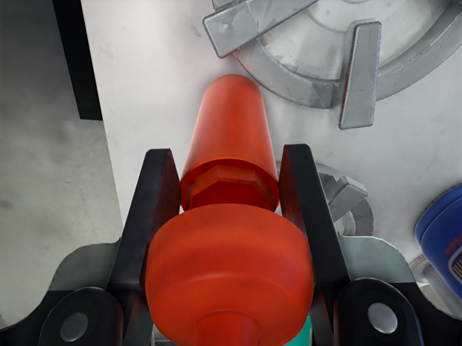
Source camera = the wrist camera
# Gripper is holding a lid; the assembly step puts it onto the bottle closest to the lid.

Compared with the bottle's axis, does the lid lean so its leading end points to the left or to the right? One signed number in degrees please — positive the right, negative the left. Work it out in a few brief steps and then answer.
Leading end at (230, 264)
10 mm back along its center line: (229, 307)
If it were straight, that would be at (230, 308)
The difference has a component of 1.3 px to the left
At about 5.3 px/mm, that's 1.3 / 5.3 = 0.2 mm
Its back end leans asin(0.2 / 10) = 1° that way, so its leading end points to the right
Answer: +1
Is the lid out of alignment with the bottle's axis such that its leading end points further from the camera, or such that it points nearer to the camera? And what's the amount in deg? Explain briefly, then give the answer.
Leading end at (230, 264)
10 mm back along its center line: (229, 307)
If it were straight, that would be at (230, 308)
The difference has a component of 0.7 px nearer to the camera
At about 2.95 px/mm, that's 0.7 / 2.95 = 0.2 mm
Its back end leans asin(0.2 / 10) = 1° that way, so its leading end points further from the camera
Answer: 1 degree further
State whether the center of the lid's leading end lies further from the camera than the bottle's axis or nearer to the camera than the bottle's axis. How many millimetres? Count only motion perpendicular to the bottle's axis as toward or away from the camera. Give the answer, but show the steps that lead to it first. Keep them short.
Leading end at (230, 264), bottle at (229, 214)
Gap along the axis ≈ 24.9 mm
Pushed straight on, it lands at (229, 194)
Its miss has a component of 20.2 px nearer to the camera
Scale that way ≈ 2.52 px/mm
Offset = 20.2 / 2.52 = 8.0 mm
Answer: 8.0 mm nearer
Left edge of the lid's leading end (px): (149, 263)
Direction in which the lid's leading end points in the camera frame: [0.01, -0.53, 0.85]
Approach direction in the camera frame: [-0.01, -0.55, 0.83]
